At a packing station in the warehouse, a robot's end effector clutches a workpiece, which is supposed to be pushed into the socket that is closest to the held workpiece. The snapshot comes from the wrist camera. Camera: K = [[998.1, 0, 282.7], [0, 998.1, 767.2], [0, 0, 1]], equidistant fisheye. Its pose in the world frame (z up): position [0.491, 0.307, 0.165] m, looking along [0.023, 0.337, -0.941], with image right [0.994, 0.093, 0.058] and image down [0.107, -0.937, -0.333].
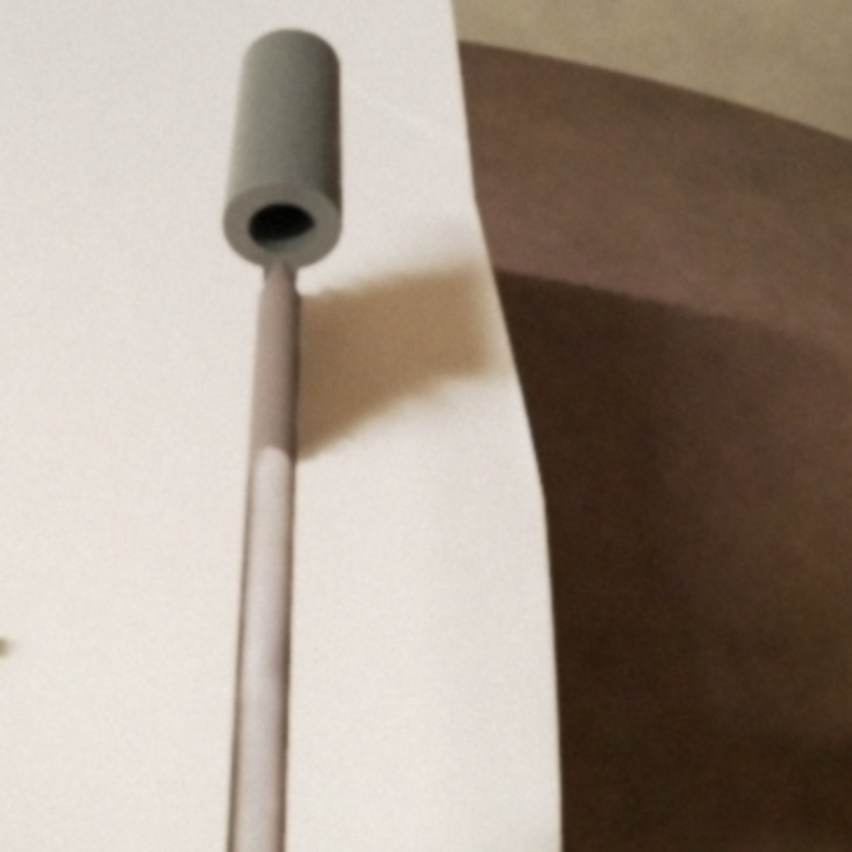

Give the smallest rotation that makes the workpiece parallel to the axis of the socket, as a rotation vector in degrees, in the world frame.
[2, 0, 0]

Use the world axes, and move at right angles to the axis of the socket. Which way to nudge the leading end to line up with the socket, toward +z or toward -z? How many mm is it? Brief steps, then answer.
Move to the right ≈ -0.1 mm, along [1.00, 0.06, 0.02]
Move further from the camera ≈ -3.7 mm, along [0.02, 0.00, -1.00]
z: -0.1 × 0.02 + -3.7 × -1.0 = 3.7 mm
So: +z, 3.7 mm

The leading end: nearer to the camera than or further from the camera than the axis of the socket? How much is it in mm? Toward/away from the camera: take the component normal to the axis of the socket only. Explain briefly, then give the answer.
Leading end at (281, 264), socket at (282, 228)
Gap along the axis ≈ 4.1 mm
Pushed straight in, it lands at (282, 247)
Its miss has a component of 18.3 px further from the camera
Scale that way ≈ 4.91 px/mm
Offset = 18.3 / 4.91 = 3.7 mm
So: further, 3.7 mm

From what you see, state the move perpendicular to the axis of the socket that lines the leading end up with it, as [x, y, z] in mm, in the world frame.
[-0.2, 0.0, 3.7]

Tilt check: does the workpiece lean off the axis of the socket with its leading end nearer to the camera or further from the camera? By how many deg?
further, 2 degrees

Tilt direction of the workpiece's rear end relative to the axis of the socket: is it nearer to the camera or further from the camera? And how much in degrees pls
nearer, 2 degrees
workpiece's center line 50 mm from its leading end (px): (268, 533)
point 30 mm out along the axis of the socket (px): (274, 372)
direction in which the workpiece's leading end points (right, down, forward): [0.03, -0.93, 0.36]
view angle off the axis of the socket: 40 degrees
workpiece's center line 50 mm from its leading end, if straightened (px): (267, 540)
